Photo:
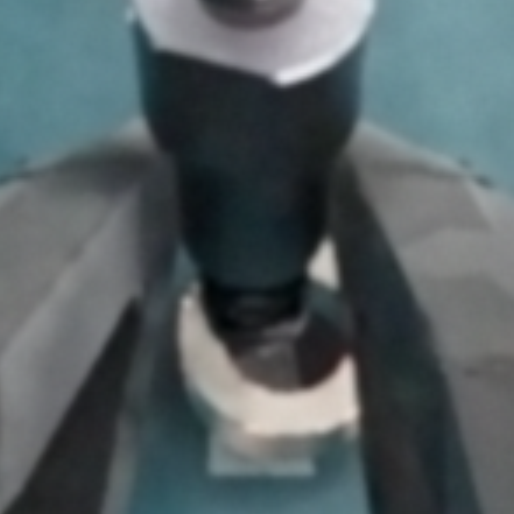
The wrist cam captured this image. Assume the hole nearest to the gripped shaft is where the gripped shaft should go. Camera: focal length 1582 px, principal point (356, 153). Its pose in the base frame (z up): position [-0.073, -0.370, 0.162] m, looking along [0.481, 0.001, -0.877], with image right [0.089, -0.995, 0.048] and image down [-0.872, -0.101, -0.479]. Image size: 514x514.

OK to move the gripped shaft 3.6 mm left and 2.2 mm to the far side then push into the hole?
No. That move goes the wrong way. Swing the gripped shaft's rear end 6 degrees to the near side, pivoting on its bottom. Shift the gripped shaft 3.6 mm right and 2.2 mm to the far side. Then guide it straight in.
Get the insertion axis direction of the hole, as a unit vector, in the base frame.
[0.00, 0.00, -1.00]
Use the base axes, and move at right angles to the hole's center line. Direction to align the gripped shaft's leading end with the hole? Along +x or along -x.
+x
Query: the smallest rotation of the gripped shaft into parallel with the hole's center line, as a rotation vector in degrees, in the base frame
[1, -6, 0]
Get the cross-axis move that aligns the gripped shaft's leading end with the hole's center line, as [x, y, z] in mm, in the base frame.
[2.6, -3.3, 0.0]
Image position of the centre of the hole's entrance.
(287, 331)
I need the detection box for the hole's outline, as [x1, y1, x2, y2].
[221, 271, 353, 394]
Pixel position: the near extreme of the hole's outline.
(287, 394)
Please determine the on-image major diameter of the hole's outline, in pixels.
132 px
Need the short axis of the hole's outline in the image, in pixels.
121 px
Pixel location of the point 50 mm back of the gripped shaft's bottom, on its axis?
(252, 26)
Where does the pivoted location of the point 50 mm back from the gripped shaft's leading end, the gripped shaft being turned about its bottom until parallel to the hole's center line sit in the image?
(250, 79)
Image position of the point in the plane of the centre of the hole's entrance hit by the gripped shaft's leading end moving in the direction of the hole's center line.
(256, 350)
